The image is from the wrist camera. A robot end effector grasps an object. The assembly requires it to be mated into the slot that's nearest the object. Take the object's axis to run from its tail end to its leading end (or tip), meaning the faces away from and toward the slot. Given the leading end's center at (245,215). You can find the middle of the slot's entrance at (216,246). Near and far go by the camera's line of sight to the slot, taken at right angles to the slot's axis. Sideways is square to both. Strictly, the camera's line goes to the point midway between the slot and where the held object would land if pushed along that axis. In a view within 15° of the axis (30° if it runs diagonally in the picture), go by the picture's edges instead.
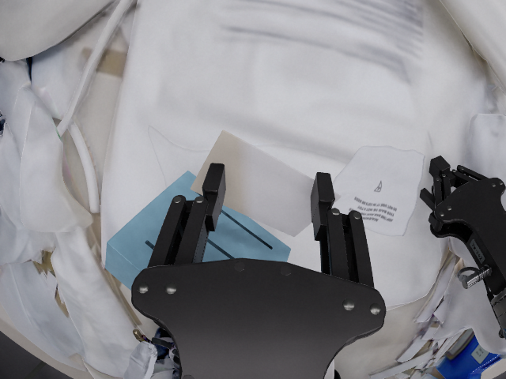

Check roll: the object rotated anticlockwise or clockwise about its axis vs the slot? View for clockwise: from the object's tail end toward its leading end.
anticlockwise
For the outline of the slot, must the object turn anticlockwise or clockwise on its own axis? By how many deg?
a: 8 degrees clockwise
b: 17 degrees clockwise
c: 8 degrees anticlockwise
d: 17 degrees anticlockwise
b
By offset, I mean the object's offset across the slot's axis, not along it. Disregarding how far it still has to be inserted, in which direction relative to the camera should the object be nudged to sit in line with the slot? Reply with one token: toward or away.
toward
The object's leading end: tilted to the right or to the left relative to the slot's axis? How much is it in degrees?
0 degrees
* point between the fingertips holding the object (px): (268,182)
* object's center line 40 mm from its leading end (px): (283,171)
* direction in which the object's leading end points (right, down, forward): [-0.50, 0.61, 0.61]
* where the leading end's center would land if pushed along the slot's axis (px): (221,241)
